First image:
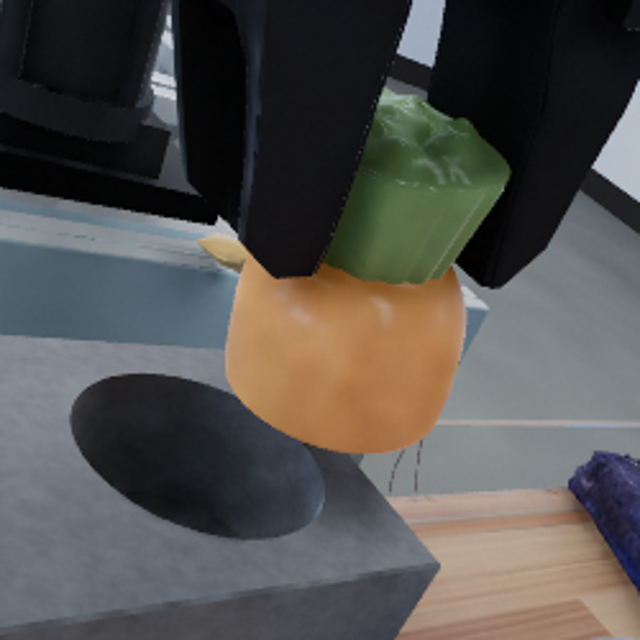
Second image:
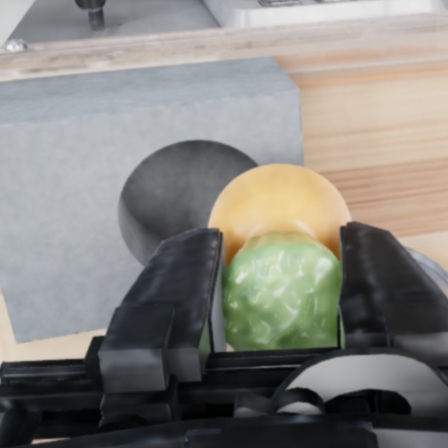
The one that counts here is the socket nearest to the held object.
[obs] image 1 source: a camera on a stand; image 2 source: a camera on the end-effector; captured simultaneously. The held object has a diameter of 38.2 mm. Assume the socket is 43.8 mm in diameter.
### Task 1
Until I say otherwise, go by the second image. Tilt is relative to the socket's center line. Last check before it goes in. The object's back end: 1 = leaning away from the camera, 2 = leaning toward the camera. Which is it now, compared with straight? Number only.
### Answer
2
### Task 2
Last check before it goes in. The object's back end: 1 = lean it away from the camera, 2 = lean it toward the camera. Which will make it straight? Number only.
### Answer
1
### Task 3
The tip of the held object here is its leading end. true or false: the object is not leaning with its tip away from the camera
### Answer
false
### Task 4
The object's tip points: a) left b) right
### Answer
b
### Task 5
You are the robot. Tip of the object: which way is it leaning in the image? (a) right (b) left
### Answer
a
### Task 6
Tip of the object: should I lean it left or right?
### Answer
Left.
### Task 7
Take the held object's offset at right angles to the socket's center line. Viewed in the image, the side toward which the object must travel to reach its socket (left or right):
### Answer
Left
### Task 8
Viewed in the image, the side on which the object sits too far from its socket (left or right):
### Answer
Right
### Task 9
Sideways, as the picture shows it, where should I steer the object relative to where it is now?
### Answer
Further left
